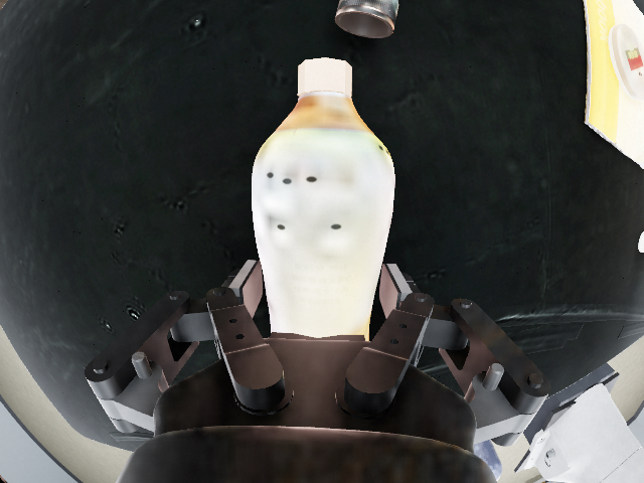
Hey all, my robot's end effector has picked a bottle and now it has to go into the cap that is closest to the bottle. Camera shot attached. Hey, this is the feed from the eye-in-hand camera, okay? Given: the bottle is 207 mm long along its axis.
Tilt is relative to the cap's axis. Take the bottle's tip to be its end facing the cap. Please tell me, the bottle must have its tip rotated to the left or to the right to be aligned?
To the right.
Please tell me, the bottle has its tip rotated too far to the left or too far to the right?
Too far to the left.
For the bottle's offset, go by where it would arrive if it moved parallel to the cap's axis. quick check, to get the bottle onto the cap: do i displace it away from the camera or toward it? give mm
away from the camera, 8 mm
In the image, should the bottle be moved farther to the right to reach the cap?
Yes
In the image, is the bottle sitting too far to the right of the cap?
No
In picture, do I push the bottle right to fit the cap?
Yes
